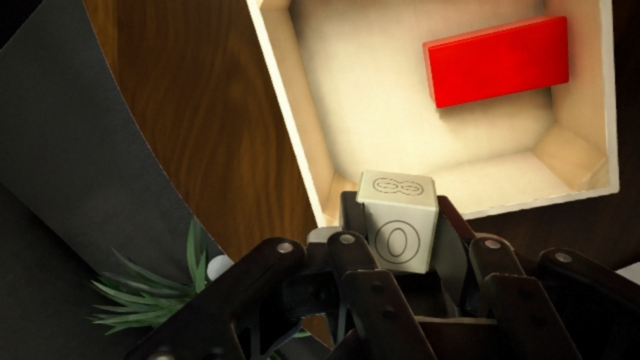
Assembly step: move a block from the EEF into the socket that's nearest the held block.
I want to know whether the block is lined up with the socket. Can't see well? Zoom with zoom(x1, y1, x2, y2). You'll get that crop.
zoom(240, 120, 480, 360)
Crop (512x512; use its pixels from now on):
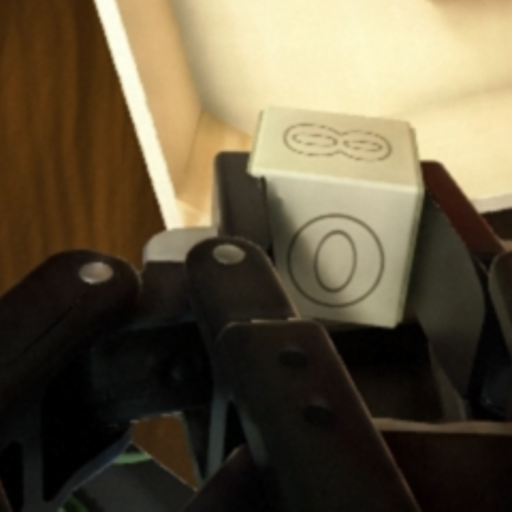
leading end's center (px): [319, 276]
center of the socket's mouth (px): [351, 375]
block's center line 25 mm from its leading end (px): [335, 165]
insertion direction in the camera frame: [0.20, 0.92, 0.35]
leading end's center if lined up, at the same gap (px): [335, 275]
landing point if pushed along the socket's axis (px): [335, 375]
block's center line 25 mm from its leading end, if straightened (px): [300, 162]
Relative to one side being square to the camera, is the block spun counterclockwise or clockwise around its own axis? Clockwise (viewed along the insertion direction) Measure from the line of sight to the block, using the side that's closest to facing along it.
counterclockwise
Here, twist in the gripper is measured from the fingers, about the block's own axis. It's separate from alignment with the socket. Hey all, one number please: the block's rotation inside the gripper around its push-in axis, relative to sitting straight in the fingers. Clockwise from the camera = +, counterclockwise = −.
10°
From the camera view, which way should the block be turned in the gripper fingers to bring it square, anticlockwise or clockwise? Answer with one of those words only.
anticlockwise
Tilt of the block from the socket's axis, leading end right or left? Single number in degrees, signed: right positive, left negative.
-15
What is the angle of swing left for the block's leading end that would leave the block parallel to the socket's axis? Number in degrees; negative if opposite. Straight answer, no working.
-15
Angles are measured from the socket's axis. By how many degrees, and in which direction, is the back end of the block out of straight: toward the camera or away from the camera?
4°, toward the camera
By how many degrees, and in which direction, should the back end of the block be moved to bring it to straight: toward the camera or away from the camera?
4°, away from the camera
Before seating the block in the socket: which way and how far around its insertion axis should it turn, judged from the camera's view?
counterclockwise 3°
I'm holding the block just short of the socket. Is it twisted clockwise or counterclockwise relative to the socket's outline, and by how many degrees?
Clockwise, 3 degrees.
